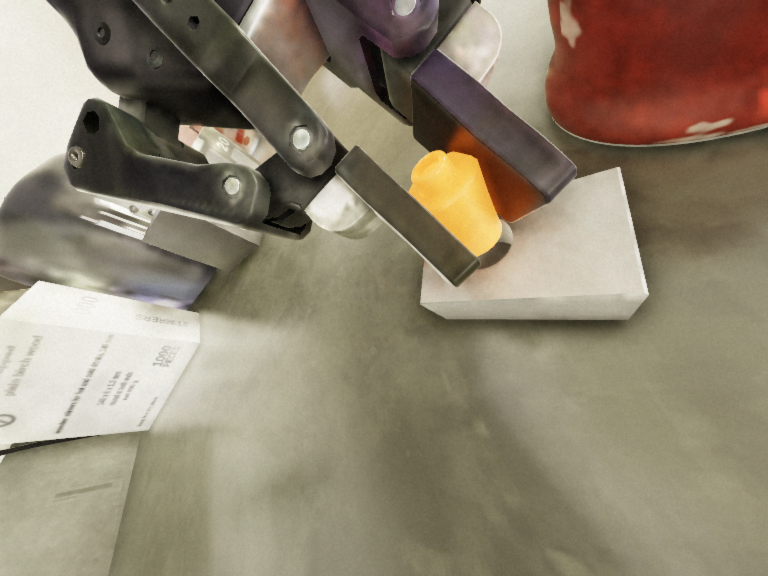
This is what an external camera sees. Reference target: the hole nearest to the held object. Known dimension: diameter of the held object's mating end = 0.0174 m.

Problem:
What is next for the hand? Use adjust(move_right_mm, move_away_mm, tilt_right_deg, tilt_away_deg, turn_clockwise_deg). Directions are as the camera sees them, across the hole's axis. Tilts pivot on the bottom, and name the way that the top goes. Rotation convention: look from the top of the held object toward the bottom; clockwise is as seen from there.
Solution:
adjust(0.2, -0.2, 1, -6, 0)
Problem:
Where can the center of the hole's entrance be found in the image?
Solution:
(479, 242)
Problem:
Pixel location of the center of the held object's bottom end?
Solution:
(474, 235)
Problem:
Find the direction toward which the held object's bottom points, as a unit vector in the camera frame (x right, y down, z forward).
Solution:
[0.64, 0.39, 0.66]
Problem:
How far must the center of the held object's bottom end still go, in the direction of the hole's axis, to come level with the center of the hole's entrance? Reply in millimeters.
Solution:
4.8 mm
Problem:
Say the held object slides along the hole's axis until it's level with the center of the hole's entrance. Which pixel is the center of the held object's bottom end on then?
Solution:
(478, 242)
